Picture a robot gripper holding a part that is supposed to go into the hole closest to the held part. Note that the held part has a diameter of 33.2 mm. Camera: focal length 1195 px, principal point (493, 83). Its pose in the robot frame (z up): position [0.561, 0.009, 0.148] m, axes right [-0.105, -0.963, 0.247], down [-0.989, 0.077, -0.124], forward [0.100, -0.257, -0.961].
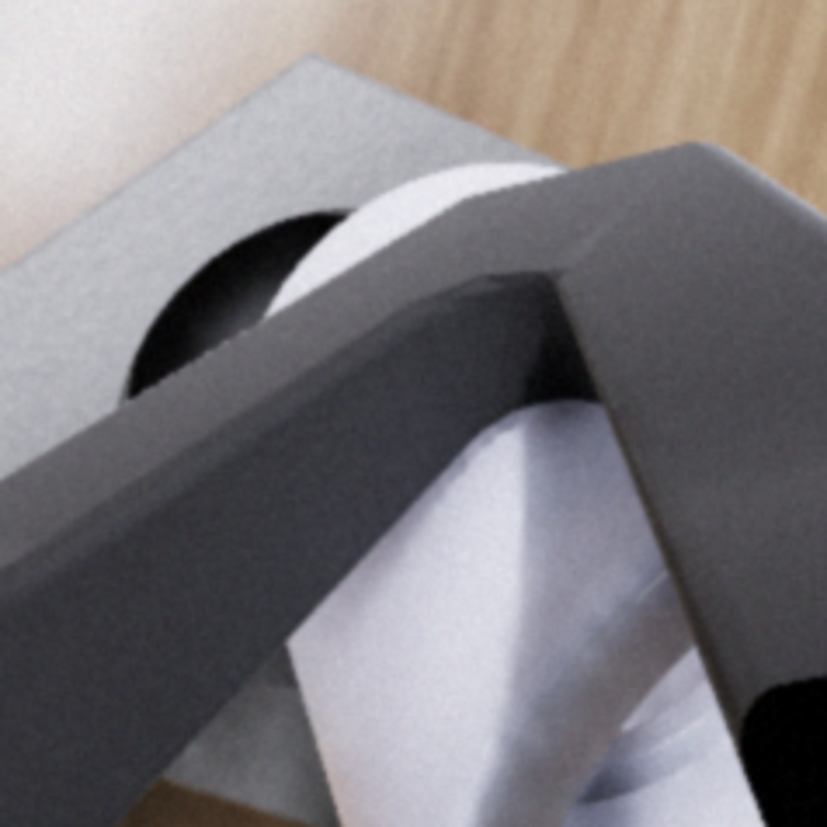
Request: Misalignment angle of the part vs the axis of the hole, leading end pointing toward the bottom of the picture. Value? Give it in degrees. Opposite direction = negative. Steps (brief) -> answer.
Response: Leading end at (478, 396)
20 mm back along its center line: (604, 551)
If it were straight, that would be at (569, 445)
The difference has a component of 111.9 px toward the bottom of the picture
At about 19.82 px/mm, that's 111.9 / 19.82 = 5.6 mm
Its tail end leans asin(5.6 / 20) = 16° that way, so its leading end points toward the top of the picture
=> -16
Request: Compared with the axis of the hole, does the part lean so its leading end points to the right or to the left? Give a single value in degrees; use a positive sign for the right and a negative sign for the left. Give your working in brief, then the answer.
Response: Leading end at (478, 396)
20 mm back along its center line: (604, 551)
If it were straight, that would be at (569, 445)
The difference has a component of 39.6 px to the right
At about 18.2 px/mm, that's 39.6 / 18.2 = 2.2 mm
Its tail end leans asin(2.2 / 20) = 6° that way, so its leading end points to the left
=> -6
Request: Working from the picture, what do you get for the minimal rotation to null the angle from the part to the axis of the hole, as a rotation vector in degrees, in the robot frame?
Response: [-5, 17, 0]
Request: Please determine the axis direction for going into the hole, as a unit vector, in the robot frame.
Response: [0.00, 0.00, -1.00]
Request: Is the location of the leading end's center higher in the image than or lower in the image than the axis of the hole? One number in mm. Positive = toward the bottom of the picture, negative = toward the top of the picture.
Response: -4.6
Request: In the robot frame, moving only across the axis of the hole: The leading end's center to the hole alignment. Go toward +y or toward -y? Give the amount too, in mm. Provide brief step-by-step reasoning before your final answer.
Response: Move to the right ≈ -6.8 mm, along [-0.11, -0.99, 0.00]
Move toward the bottom of the picture ≈ 4.6 mm, along [-0.99, 0.11, 0.00]
y: -6.8 × -0.99 + 4.6 × 0.11 = 7.2 mm
=> +y, 7.2 mm
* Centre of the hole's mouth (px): (356, 443)
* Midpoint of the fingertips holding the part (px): (707, 481)
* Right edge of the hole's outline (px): (579, 434)
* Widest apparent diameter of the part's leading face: 496 px
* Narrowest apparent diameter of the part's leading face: 425 px
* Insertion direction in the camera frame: [-0.25, 0.12, 0.96]
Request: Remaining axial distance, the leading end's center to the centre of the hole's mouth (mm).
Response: Hard to tell from nearly end-on: probably 6 to 17 mm. A look from the side would settle it.
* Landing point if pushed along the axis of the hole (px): (445, 378)
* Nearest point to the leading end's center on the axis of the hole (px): (378, 470)
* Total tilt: 18°
